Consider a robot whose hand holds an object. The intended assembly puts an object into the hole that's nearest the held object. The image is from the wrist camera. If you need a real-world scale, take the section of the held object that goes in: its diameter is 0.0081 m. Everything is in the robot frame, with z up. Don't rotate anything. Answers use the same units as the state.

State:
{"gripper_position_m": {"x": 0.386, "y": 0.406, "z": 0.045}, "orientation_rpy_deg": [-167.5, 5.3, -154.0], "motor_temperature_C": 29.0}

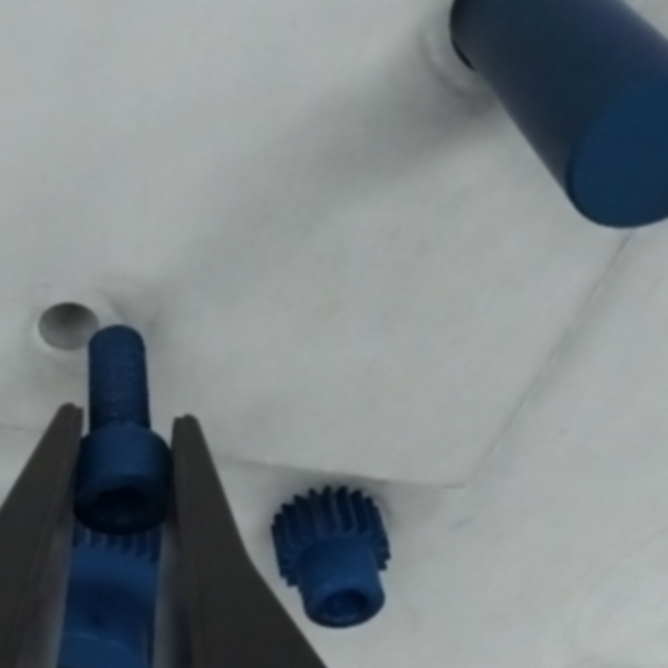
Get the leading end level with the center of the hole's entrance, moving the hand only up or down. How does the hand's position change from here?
{"x": 0.000, "y": 0.000, "z": -0.007}

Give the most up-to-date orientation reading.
[-167.5, 5.3, -154.0]

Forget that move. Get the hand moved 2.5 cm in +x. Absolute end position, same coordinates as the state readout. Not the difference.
{"x": 0.411, "y": 0.406, "z": 0.045}
